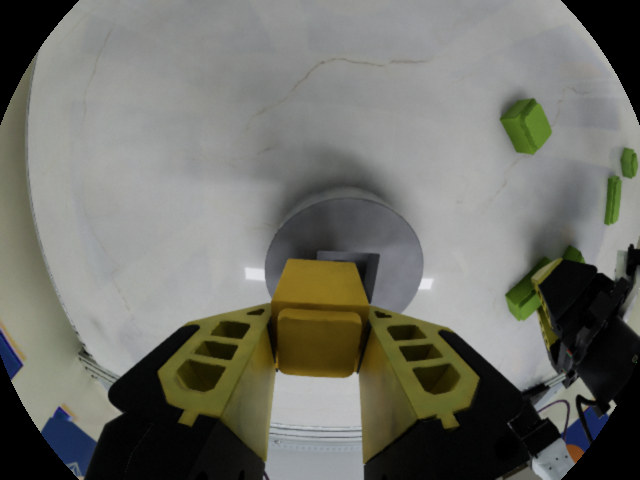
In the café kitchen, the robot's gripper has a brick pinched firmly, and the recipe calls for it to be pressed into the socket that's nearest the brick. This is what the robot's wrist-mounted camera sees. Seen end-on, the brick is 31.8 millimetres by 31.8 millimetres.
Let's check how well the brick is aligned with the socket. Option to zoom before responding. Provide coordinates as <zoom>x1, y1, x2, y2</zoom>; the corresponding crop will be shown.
<zoom>210, 180, 430, 400</zoom>
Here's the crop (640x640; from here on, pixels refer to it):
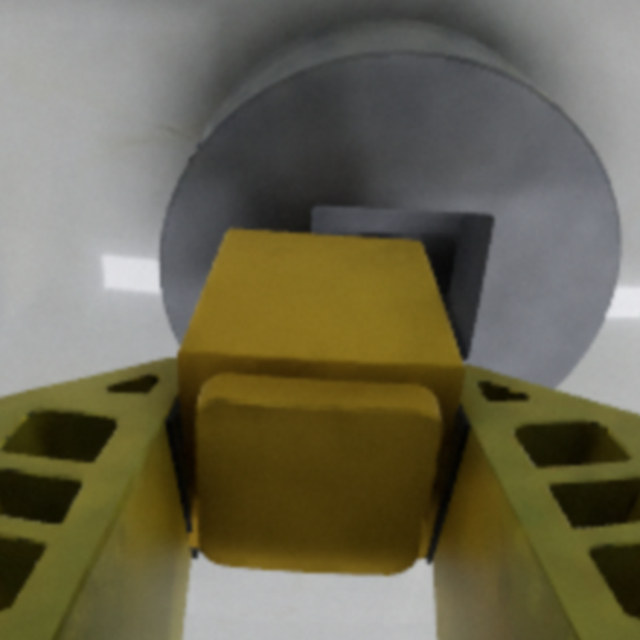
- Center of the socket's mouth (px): [396, 289]
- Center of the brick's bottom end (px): [318, 322]
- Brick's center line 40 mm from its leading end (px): [313, 480]
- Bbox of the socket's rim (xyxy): [304, 205, 495, 361]
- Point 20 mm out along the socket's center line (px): [406, 352]
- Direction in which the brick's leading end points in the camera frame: [0.01, -0.27, 0.96]
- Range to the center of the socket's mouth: 13.0 cm
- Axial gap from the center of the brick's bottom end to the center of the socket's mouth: 15 mm
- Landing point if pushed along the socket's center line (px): [319, 276]
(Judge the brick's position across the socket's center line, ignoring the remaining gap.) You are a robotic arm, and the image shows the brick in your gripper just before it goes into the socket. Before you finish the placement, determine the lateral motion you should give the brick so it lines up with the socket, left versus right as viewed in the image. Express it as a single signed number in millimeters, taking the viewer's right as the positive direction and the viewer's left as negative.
+14 mm
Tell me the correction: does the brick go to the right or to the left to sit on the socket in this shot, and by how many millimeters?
To the right, 14 millimeters
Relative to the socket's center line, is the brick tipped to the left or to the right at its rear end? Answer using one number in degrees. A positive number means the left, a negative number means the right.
-1
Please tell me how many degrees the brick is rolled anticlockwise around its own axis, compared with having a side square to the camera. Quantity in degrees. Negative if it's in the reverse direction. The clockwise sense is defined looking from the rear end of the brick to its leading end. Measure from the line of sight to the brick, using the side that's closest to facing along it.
-2
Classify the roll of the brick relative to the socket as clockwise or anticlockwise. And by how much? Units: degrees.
Clockwise, 1°
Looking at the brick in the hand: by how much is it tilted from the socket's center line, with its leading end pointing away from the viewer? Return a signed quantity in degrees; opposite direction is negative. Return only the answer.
+6
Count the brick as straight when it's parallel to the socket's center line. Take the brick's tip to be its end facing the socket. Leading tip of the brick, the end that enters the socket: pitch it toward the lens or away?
Toward the lens
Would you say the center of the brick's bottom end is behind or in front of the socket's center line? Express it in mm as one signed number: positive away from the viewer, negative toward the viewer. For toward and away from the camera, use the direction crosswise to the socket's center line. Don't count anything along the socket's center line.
-4
